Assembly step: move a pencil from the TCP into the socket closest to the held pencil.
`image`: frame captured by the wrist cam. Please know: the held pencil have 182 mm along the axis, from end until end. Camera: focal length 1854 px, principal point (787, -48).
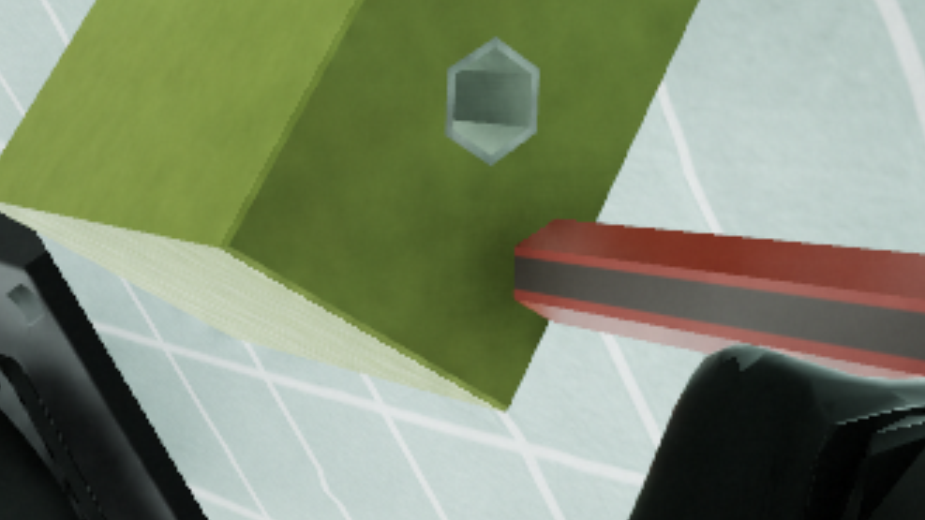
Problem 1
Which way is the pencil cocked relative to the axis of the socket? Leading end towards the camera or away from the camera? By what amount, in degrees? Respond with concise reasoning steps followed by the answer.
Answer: Leading end at (555, 270)
30 mm back along its center line: (760, 301)
If it were straight, that would be at (834, 320)
The difference has a component of 68.5 px towards the camera
At about 10.72 px/mm, that's 68.5 / 10.72 = 6.4 mm
Its back end leans asin(6.4 / 30) = 12° that way, so its leading end points away from the camera
=> Away, 12 degrees

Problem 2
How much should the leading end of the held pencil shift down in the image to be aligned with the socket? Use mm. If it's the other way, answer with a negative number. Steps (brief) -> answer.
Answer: Leading end at (555, 270), socket at (493, 101)
Gap along the axis ≈ 7.0 mm
Pushed straight in, it lands at (501, 261)
Its miss has a component of 157.6 px down in the image
Scale that way ≈ 12.62 px/mm
Offset = 157.6 / 12.62 = 12.5 mm
=> -12.5

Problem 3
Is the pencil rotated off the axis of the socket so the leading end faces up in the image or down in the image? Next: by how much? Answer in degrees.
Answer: Down, 2 degrees

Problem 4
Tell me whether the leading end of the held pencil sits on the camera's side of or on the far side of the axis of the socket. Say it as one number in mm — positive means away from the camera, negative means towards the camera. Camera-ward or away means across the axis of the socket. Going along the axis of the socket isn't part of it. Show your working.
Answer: Leading end at (555, 270), socket at (493, 101)
Gap along the axis ≈ 7.0 mm
Pushed straight in, it lands at (501, 261)
Its miss has a component of 31.8 px away from the camera
Scale that way ≈ 10.16 px/mm
Offset = 31.8 / 10.16 = 3.1 mm
=> 3.1

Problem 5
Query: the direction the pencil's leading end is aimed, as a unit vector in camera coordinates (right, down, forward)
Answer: [-0.54, 0.08, 0.84]
